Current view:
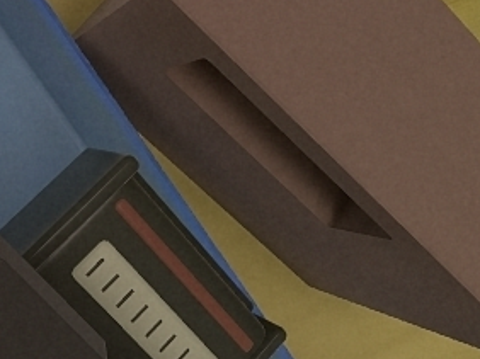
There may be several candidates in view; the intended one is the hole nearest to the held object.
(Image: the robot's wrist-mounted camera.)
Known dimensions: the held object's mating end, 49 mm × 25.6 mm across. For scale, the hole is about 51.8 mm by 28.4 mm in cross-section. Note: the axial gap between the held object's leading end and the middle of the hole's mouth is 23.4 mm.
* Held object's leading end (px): [192, 235]
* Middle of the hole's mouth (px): [274, 152]
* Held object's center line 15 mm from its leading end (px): [138, 290]
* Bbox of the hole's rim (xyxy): [162, 57, 394, 240]
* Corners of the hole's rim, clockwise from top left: [162, 70], [205, 57], [394, 240], [327, 227]
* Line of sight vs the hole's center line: 75°
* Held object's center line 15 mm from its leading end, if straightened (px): [143, 295]
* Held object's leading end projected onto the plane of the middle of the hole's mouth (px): [264, 146]
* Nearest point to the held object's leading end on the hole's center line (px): [201, 242]

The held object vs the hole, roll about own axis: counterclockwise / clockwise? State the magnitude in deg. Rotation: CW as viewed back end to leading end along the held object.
7° clockwise

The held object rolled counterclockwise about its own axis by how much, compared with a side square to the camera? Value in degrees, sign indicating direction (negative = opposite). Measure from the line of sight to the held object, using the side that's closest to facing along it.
-24

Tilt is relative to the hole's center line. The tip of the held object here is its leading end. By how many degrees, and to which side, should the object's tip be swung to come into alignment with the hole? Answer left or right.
5 degrees, left

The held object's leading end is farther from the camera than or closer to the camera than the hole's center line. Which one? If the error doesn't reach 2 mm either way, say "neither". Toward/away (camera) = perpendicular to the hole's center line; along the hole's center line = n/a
neither

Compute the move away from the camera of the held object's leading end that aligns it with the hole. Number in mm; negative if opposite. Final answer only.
-0.5

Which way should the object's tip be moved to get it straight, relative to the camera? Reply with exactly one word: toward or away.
toward

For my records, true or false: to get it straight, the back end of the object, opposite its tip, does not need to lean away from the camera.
False
